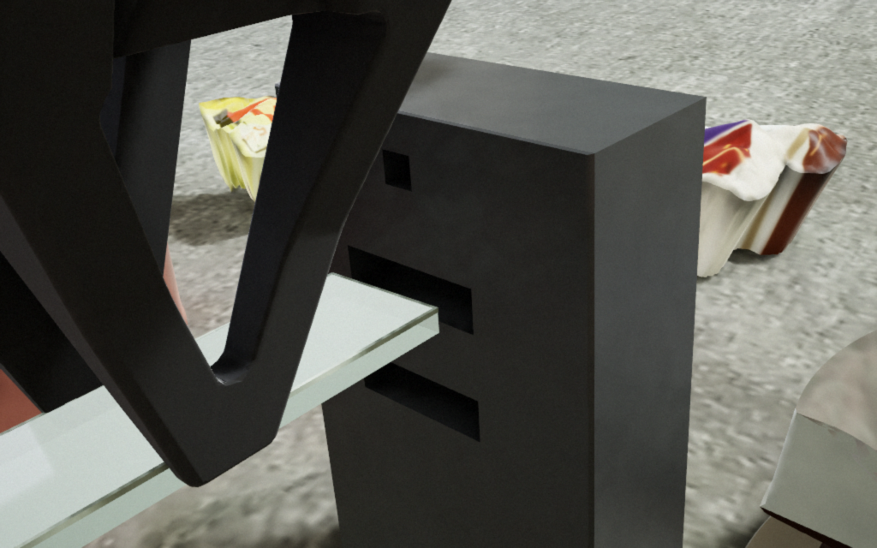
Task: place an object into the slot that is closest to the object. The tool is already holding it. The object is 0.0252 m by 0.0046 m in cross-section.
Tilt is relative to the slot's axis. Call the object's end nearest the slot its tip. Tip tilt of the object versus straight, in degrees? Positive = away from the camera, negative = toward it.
+3°
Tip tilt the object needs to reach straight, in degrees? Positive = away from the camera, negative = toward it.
-3°
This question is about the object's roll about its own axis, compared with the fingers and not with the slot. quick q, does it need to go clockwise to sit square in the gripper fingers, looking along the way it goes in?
yes
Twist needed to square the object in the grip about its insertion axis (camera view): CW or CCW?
CW
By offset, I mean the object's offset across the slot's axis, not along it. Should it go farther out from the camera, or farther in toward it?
Farther in toward the camera, 5.6 mm.
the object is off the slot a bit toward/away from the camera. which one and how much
away, 5.6 mm
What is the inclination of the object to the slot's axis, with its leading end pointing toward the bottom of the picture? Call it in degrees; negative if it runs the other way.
0
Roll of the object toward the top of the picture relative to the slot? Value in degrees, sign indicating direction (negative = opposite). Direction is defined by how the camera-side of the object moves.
1
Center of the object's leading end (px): [384, 301]
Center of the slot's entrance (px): [408, 288]
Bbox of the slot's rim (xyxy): [347, 245, 474, 335]
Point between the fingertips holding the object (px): [162, 433]
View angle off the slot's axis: 53 degrees
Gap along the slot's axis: 1.6 mm
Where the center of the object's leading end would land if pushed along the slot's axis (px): [390, 297]
